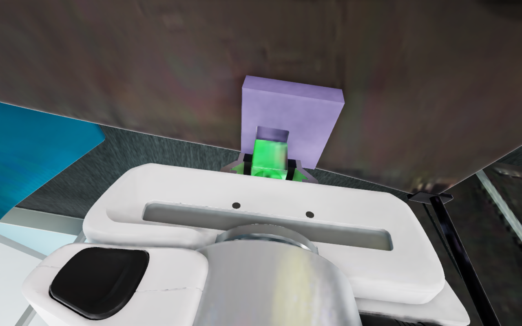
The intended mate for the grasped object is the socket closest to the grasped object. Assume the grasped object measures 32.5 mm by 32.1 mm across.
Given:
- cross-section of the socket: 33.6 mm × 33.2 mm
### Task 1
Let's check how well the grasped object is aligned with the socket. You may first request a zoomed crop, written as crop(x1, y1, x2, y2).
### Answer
crop(210, 110, 310, 210)
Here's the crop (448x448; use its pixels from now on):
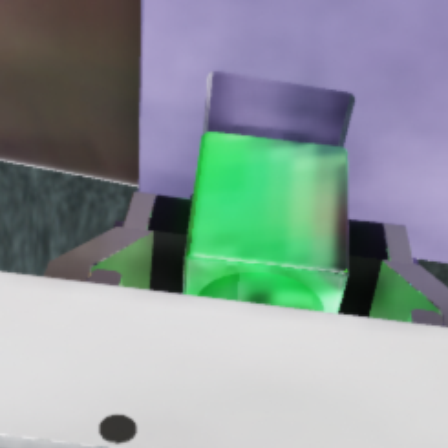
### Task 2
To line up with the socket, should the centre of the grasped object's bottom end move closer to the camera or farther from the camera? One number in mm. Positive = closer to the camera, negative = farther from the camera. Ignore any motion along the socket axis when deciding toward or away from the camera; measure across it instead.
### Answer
3.4
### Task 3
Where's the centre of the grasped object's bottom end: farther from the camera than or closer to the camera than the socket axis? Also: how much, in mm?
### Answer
Farther, 3.4 mm
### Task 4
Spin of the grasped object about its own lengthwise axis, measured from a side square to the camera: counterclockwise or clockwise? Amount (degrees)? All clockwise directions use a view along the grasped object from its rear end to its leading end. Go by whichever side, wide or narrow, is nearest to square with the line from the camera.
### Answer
Clockwise, 3.2°
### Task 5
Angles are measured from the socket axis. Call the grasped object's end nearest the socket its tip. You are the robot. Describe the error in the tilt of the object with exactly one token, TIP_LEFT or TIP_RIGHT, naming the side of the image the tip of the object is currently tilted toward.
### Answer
TIP_LEFT
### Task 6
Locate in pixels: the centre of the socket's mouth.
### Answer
[273, 135]
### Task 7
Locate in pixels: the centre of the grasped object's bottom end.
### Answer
[268, 185]
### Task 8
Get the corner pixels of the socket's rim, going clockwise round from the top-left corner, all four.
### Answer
[208, 69], [357, 92], [331, 194], [199, 173]
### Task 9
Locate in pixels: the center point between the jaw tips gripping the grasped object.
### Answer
[265, 234]
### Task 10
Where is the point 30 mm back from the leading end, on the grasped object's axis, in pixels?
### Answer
[260, 292]
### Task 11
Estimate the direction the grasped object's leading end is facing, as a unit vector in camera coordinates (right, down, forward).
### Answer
[0.08, -0.78, 0.62]
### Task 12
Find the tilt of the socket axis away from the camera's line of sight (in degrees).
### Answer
43.8°
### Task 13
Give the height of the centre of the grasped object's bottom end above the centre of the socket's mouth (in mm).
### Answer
12.8 mm
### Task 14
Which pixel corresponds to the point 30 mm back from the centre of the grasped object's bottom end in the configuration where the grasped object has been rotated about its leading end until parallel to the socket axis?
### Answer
[252, 290]
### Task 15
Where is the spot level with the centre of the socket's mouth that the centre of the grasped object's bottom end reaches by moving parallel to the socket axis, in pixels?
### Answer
[274, 146]
